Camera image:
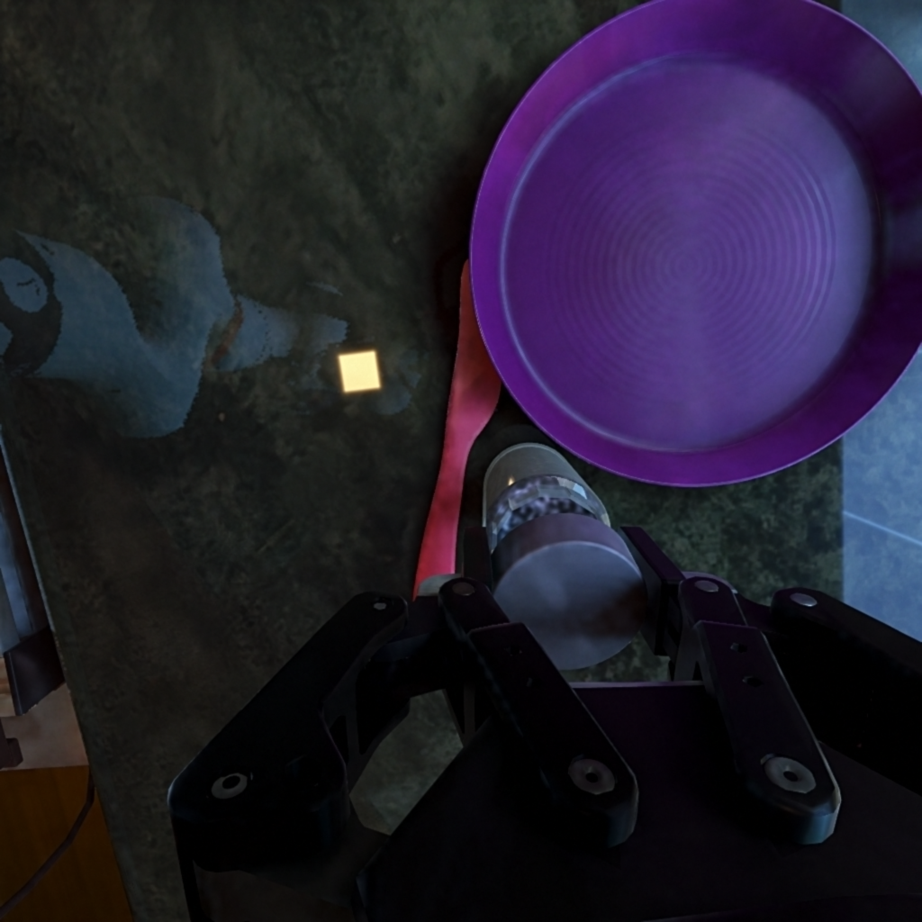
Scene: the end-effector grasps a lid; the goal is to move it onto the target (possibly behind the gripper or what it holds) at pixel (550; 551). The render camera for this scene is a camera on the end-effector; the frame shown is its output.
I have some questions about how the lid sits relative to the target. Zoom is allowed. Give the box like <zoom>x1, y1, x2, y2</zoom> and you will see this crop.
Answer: <zoom>360, 470, 650, 760</zoom>
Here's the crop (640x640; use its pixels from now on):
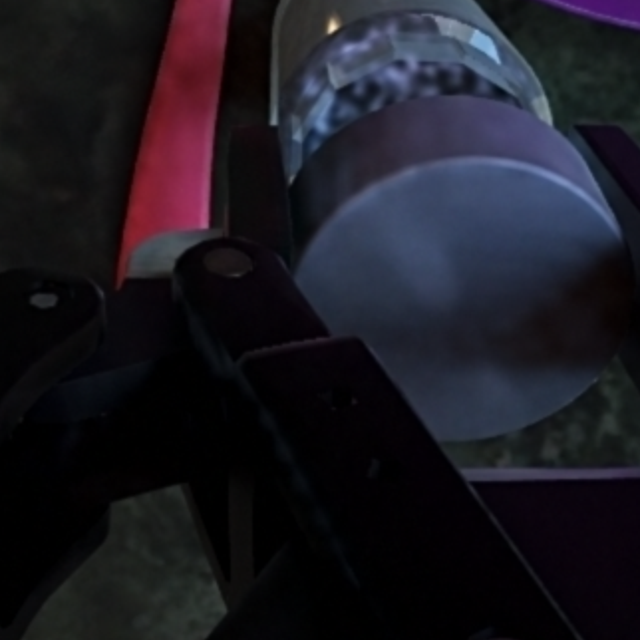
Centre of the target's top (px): (421, 179)
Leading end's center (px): (437, 236)
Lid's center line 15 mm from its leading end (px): (459, 310)
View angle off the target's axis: 21°
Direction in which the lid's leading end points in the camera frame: [-0.01, -0.40, 0.92]
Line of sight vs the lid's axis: 37°
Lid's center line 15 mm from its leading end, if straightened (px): (453, 284)
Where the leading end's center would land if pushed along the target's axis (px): (430, 214)

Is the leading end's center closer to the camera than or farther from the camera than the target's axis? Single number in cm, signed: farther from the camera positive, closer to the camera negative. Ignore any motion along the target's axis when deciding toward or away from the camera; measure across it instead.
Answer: 0.5

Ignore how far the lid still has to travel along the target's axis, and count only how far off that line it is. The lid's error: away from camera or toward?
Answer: Away from the camera.

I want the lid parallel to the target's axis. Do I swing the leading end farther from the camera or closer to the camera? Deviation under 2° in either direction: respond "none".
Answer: Farther

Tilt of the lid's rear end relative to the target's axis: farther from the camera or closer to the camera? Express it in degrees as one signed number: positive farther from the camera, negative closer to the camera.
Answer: 14
